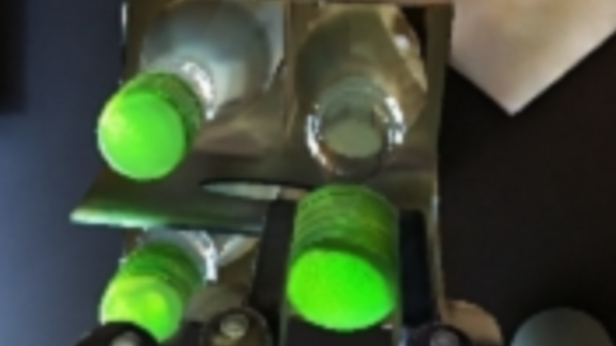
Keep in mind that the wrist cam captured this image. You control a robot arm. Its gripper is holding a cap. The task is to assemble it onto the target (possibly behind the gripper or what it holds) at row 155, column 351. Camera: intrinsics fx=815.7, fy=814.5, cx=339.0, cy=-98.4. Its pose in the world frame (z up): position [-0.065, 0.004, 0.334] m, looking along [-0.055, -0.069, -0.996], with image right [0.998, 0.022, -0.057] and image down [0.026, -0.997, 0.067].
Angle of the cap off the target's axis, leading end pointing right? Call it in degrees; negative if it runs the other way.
-2
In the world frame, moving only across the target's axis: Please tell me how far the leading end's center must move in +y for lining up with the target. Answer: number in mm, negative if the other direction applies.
6.0
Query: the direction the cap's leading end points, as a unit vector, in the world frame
[-0.02, 0.26, -0.96]
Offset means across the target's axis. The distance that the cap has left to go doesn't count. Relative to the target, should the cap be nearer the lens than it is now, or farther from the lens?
Nearer
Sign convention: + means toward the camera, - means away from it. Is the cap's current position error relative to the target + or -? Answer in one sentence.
The error is -.
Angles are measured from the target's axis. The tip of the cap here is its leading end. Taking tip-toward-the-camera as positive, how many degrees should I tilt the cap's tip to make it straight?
-15 degrees
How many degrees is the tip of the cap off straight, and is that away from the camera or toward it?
15°, toward the camera
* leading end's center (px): (345, 228)
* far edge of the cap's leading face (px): (340, 272)
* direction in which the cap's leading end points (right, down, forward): [0.04, -0.33, 0.94]
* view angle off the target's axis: 21°
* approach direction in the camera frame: [0.06, -0.07, 1.00]
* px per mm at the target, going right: 3.7
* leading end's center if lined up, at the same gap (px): (346, 203)
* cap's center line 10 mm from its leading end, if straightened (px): (343, 249)
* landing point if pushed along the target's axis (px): (350, 176)
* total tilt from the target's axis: 15°
